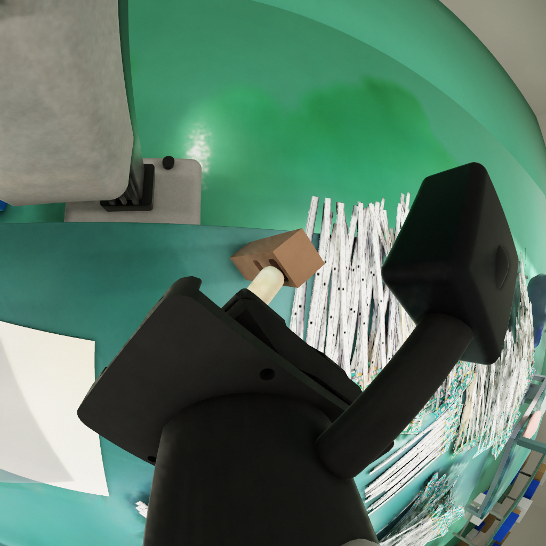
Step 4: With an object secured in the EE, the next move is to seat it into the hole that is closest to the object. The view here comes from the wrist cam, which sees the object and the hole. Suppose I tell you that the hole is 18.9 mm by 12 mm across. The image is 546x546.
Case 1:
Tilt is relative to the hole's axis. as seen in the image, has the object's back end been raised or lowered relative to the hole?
it's been lowered.

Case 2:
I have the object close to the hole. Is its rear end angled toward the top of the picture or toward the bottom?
Bottom

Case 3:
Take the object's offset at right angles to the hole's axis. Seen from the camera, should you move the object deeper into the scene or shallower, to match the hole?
Deeper

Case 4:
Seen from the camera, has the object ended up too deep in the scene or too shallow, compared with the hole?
Too shallow
